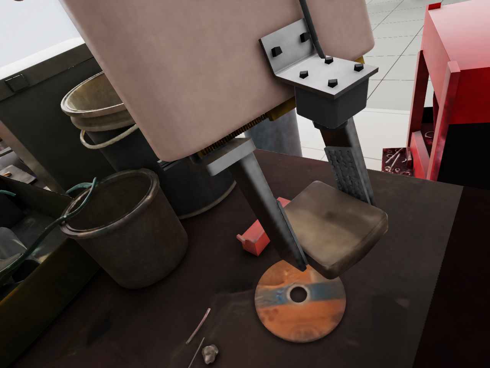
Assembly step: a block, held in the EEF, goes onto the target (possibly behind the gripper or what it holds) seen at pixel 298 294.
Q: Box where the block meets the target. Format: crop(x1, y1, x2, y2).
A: crop(190, 68, 490, 368)
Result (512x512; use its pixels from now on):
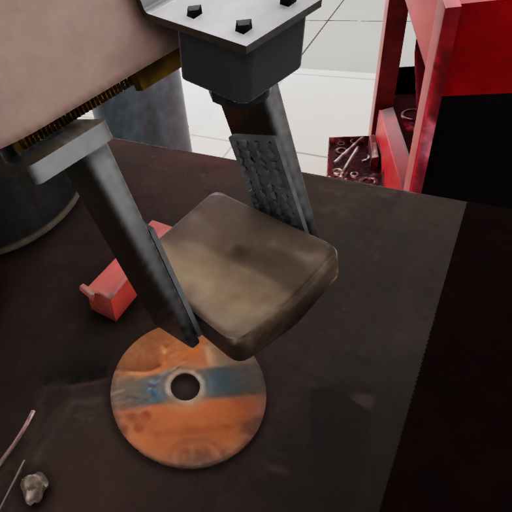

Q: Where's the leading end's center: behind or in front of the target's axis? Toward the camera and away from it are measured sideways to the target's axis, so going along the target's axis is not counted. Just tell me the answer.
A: in front

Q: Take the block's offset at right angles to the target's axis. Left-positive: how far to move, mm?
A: 33 mm

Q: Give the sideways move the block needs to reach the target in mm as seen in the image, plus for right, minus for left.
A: -33 mm
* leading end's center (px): (232,277)
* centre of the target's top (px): (185,386)
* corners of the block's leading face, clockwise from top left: (131,281), (221,208), (347,271), (248,372)
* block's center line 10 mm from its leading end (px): (230,261)
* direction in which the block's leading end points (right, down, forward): [0.25, 0.75, 0.61]
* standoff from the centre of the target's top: 114 mm
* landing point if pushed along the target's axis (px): (247,410)
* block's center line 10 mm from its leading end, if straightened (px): (230,261)
